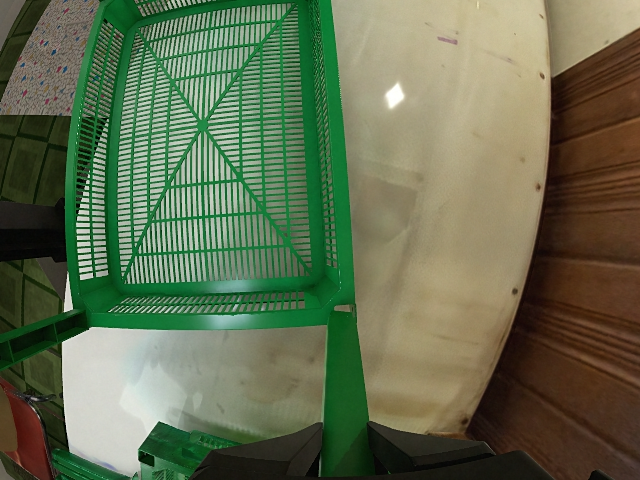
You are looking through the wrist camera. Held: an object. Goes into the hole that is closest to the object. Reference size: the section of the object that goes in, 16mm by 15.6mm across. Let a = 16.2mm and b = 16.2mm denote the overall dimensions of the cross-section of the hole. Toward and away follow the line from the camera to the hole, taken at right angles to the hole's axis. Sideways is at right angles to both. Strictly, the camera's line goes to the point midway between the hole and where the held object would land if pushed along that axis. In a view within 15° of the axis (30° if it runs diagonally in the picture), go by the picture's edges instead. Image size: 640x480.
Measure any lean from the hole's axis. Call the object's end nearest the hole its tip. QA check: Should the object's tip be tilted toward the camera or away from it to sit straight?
The tip should be tilted 7.8° away from the camera.

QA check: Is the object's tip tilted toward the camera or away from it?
The tip is tilted 7.8° toward the camera.

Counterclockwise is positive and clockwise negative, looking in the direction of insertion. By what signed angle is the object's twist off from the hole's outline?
-9.8°

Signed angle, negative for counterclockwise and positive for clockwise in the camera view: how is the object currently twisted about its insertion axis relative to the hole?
9.8°

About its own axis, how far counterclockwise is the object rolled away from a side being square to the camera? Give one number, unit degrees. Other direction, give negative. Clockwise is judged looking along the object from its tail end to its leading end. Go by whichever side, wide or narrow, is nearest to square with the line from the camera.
-9.6

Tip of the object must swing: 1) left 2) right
1
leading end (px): [340, 320]
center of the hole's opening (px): [344, 314]
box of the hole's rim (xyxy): [333, 304, 355, 325]
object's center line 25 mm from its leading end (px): [340, 337]
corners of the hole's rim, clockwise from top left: [333, 305], [354, 304], [355, 323], [335, 325]
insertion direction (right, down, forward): [-0.06, -0.02, 1.00]
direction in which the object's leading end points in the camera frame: [0.04, -0.22, 0.97]
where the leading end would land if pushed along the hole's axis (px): [338, 315]
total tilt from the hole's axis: 13.2 deg
